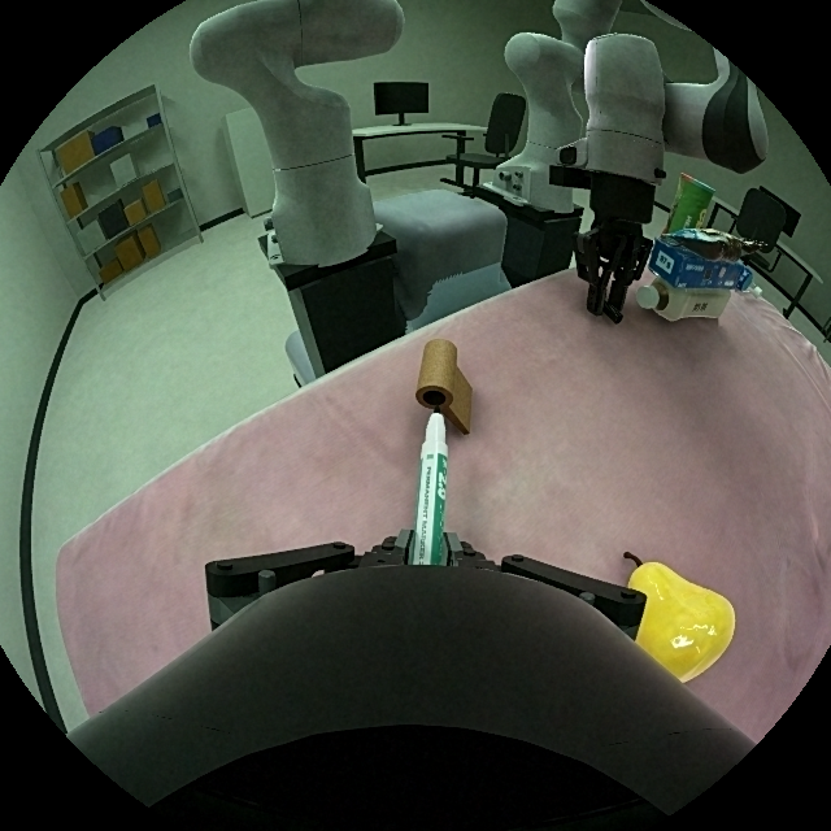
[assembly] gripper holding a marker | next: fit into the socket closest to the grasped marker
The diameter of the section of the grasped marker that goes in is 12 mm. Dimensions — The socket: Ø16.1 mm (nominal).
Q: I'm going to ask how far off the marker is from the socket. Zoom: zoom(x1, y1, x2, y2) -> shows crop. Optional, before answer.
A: zoom(380, 350, 510, 480)
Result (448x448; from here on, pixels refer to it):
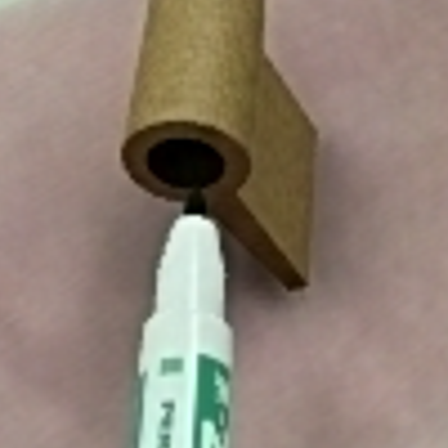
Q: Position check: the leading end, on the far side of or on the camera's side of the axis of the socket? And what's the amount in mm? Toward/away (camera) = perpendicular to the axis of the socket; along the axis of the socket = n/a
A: Camera's side, 5.9 mm
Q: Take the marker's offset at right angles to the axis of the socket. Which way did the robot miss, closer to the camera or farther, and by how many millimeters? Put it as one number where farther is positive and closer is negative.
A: -5.9 mm
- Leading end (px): x=196, y=189
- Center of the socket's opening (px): x=185, y=163
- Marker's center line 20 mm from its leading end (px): x=191, y=277
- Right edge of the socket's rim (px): x=225, y=169
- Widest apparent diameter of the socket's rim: 81 px
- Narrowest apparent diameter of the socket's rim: 50 px
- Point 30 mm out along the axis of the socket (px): x=167, y=290
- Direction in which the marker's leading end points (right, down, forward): [0.09, -0.81, 0.58]
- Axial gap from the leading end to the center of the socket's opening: 10.4 mm
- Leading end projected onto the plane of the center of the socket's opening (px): x=202, y=147
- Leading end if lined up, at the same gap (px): x=179, y=205
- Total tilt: 3 degrees
